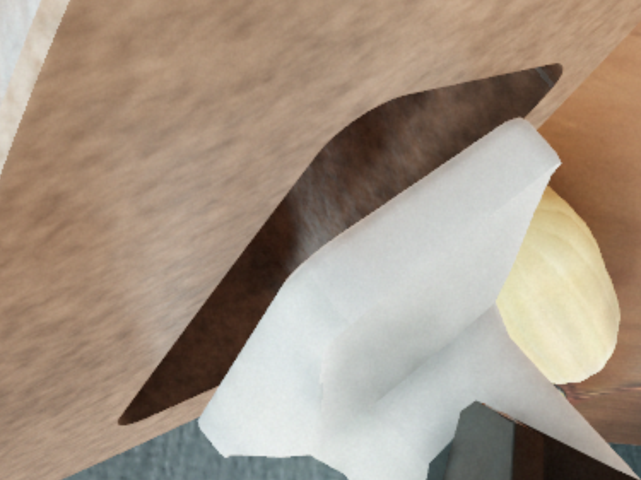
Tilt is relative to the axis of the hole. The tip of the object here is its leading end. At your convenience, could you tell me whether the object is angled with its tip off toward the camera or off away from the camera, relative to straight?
Toward
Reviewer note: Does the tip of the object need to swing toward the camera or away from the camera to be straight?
The tip needs to swing 5° away from the camera.
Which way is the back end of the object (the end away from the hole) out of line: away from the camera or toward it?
Away from the camera
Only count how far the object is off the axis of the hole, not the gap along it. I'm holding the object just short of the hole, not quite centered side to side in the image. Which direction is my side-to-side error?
Leftward.
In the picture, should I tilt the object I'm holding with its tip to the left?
No
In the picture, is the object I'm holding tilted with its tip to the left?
Yes
